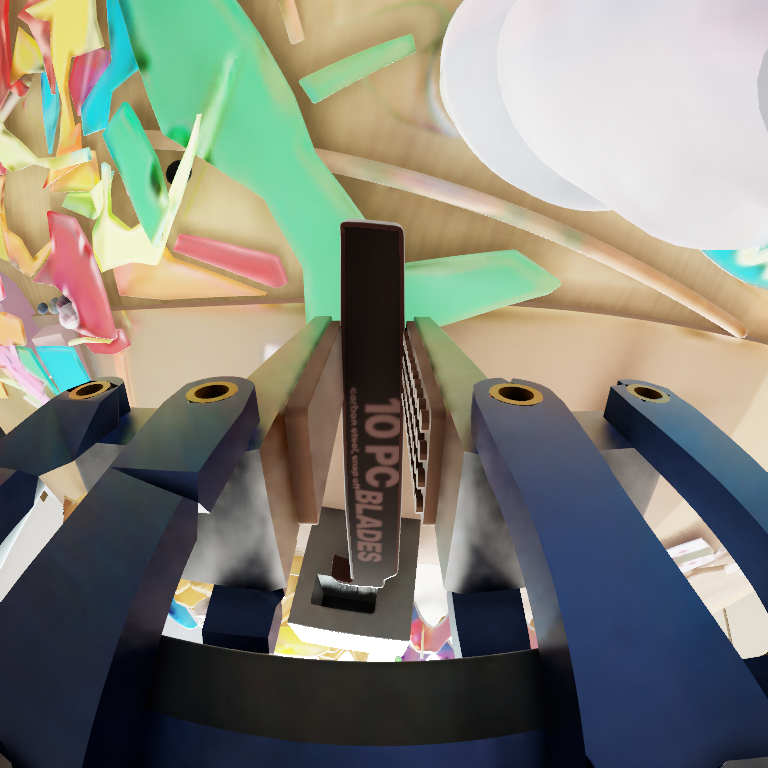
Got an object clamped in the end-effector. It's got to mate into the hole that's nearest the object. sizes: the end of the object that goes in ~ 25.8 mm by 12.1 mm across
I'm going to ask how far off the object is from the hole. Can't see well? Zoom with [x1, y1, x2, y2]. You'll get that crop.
[240, 360, 580, 700]
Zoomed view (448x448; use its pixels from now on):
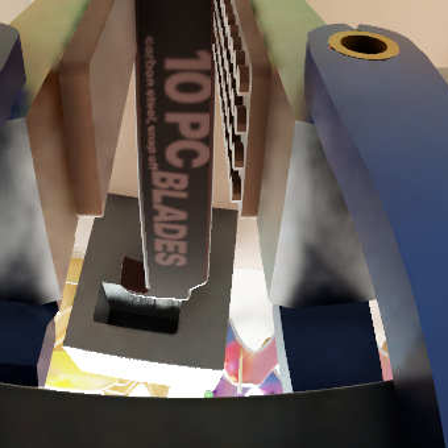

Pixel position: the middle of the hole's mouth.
(137, 308)

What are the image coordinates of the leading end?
(165, 285)

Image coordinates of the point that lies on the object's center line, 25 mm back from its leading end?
(164, 235)

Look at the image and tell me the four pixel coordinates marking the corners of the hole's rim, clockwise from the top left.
(101, 281), (182, 294), (176, 335), (92, 321)

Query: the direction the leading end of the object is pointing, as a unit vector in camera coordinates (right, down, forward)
[-0.02, 0.89, 0.46]

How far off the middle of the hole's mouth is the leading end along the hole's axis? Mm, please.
23.9 mm

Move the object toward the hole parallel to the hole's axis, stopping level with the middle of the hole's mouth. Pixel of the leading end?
(165, 308)

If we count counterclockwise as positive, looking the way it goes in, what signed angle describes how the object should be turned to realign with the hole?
-6°

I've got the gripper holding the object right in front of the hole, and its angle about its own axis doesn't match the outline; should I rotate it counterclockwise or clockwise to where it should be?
Rotate it 6° clockwise.

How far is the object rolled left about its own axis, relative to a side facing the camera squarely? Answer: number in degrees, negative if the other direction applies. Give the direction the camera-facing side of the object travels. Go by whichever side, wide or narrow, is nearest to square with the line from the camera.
3

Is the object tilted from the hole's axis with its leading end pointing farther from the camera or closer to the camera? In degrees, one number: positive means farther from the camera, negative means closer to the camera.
-14

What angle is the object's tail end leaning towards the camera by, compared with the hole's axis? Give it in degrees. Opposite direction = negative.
-14
